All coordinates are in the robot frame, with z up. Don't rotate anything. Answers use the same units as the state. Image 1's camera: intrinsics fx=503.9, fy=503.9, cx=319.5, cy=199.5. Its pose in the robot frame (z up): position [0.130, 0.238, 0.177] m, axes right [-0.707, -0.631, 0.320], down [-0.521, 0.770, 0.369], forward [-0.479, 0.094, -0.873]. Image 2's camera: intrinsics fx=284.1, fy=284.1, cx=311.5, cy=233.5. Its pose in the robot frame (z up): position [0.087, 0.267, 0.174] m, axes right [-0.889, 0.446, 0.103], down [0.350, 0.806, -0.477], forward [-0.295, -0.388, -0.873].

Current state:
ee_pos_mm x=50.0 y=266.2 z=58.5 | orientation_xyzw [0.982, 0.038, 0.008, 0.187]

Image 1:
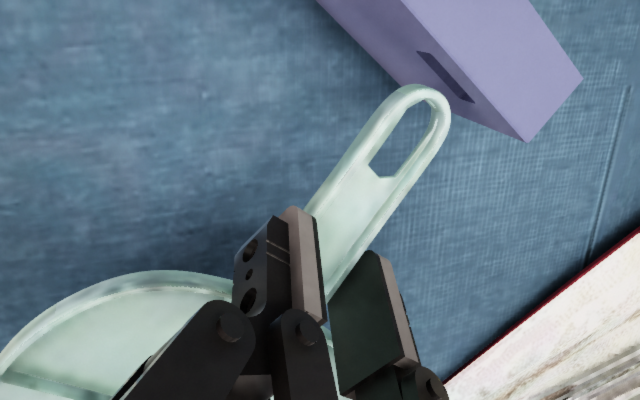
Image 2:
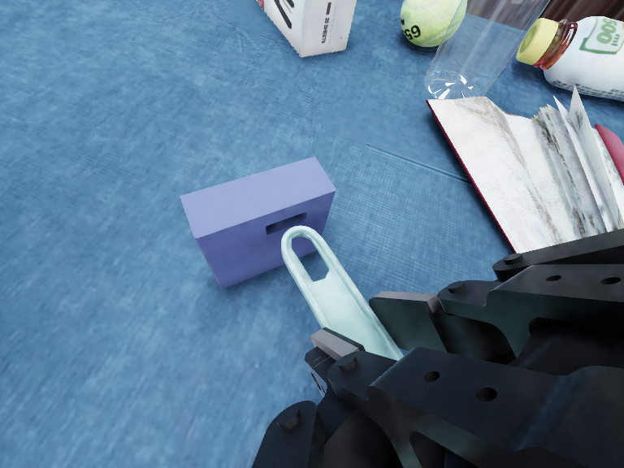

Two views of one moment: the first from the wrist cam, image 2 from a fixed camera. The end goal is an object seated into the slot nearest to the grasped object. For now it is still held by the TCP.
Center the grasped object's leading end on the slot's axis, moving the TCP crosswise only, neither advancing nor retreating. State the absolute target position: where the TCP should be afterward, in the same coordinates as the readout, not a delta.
x=50.3 y=266.2 z=58.6

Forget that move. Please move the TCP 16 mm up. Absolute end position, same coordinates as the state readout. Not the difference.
x=50.0 y=266.2 z=74.5
